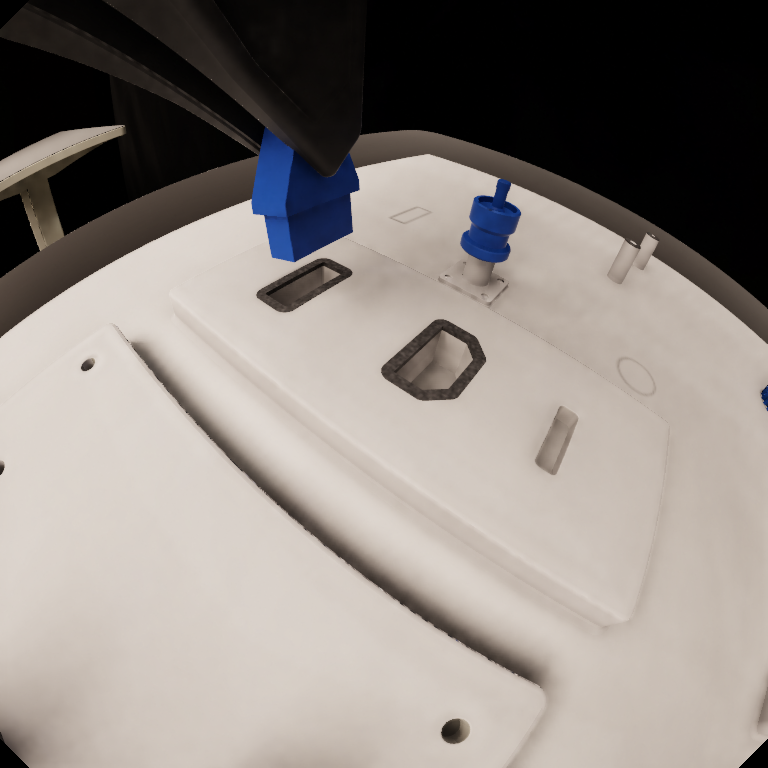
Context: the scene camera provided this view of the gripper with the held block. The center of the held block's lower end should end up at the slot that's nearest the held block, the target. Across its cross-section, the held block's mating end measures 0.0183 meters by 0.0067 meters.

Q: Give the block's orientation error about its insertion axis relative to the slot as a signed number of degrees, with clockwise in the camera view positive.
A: -4°

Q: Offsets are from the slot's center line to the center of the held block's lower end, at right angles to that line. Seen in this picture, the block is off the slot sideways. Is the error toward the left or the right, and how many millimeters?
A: Toward the right, 2 mm

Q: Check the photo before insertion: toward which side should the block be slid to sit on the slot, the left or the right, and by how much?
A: The left, 2 mm

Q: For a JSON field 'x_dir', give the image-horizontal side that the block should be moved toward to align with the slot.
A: left

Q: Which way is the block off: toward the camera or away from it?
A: Toward the camera, 4 mm.

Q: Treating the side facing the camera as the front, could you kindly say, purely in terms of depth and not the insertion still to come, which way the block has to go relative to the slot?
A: Toward the back

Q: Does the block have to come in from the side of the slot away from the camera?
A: No

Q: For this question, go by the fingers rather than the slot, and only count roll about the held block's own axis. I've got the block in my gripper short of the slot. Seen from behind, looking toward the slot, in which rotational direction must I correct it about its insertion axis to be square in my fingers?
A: Clockwise

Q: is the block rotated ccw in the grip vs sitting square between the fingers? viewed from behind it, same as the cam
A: yes

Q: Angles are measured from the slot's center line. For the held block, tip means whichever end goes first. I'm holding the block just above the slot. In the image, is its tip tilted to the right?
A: Yes

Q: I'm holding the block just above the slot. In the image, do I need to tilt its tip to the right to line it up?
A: No

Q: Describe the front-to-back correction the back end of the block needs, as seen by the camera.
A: Leaning toward the camera
